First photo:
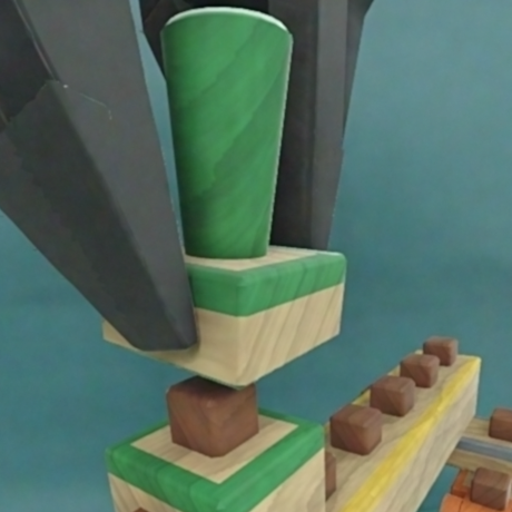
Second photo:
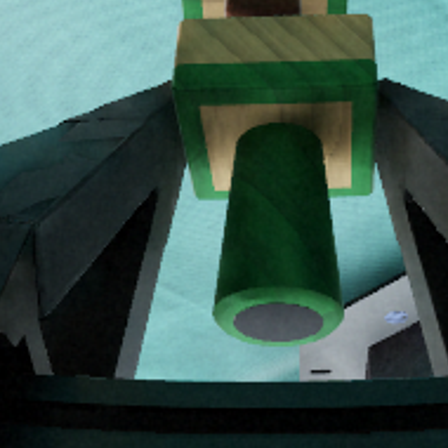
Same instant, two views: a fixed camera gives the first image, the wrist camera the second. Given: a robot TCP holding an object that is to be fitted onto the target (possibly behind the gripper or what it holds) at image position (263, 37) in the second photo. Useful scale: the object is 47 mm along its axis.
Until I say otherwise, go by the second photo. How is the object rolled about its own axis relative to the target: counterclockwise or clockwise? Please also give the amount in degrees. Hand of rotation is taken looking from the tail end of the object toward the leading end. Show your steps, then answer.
Across its leading end, its midline runs from (189, 77) to (370, 72)
Matched to the target, that would run from (188, 75) to (370, 74)
So it's rolled about 2° counterclockwise
Answer: 2 degrees counterclockwise

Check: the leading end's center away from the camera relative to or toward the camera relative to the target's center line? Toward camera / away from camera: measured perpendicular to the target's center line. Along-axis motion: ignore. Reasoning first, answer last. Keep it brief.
The second photo: leading end at (279, 75), target at (263, 37)
The first photo: leading end at (225, 340), target at (210, 381)
Let g be the gap along the axis, d the offset away from the second photo's camera, and s the offset to the right in the second photo
s ≈ 3.0 mm
In the second photo it looks 6.4 mm out along the axis: 0.65 g + 0.76 d - 0.01 s = 6.4
In the first photo it looks 7.3 mm out along the axis: 0.94 g - 0.25 d + 0.23 s = 7.3
Solving: g = 7.6 mm, d = 2.0 mm
Answer: away

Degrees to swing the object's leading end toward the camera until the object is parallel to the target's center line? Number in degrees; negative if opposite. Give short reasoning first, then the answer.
Leading end at (279, 75)
30 mm back along its center line: (278, 223)
If it were straight, that would be at (278, 209)
The difference has a component of 14.8 px away from the camera
At about 4.12 px/mm, that's 14.8 / 4.12 = 3.6 mm
Its tail end leans asin(3.6 / 30) = 7° that way, so its leading end points toward the camera
Answer: -7

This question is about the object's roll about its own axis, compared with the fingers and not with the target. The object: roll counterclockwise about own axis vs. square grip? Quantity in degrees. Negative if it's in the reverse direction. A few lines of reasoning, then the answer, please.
Across its leading end, its midline runs from (189, 77) to (370, 72)
Square in the fingers, that would run from (188, 75) to (370, 74)
So it's rolled about 2° counterclockwise
Answer: 2

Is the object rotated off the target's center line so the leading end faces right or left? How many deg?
0 degrees
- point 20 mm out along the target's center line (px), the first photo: (199, 274)
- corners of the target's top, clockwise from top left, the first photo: (162, 386), (209, 366), (257, 376), (211, 400)
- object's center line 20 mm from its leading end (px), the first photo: (226, 227)
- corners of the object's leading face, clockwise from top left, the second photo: (177, 14), (372, 8), (369, 128), (199, 132)
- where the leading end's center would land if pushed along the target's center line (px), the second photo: (279, 46)
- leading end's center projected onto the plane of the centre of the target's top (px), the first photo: (228, 378)

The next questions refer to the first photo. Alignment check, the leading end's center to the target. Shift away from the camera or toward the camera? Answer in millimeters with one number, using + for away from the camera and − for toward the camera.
-0.6

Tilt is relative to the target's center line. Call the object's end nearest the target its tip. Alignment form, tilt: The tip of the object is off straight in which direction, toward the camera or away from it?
The tip is off straight by 5° away from the camera.

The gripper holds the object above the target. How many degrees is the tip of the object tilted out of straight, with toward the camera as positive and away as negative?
-5°
